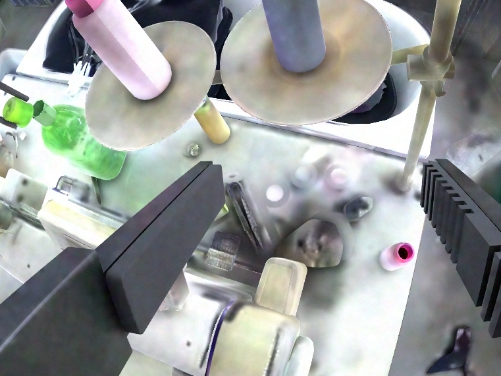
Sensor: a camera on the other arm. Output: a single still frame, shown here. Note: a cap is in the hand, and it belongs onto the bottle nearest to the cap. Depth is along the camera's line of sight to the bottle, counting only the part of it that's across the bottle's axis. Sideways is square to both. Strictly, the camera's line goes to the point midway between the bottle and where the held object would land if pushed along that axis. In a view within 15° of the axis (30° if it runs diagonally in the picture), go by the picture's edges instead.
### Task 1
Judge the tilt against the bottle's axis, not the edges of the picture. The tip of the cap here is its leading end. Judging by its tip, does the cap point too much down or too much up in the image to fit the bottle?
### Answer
up
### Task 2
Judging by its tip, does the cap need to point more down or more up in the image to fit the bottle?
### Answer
down
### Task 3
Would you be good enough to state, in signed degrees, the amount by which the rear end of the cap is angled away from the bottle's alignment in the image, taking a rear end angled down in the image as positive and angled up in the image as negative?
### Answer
+4°
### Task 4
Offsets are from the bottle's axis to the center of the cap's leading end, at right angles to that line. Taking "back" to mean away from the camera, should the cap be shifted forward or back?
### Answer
forward
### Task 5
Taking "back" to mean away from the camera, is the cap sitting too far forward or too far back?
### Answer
too far back
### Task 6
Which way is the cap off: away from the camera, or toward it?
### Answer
away
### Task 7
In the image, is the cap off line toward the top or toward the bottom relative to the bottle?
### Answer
Toward the bottom
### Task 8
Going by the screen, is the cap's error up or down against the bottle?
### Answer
The error is down on the screen.
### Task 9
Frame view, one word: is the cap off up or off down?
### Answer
down
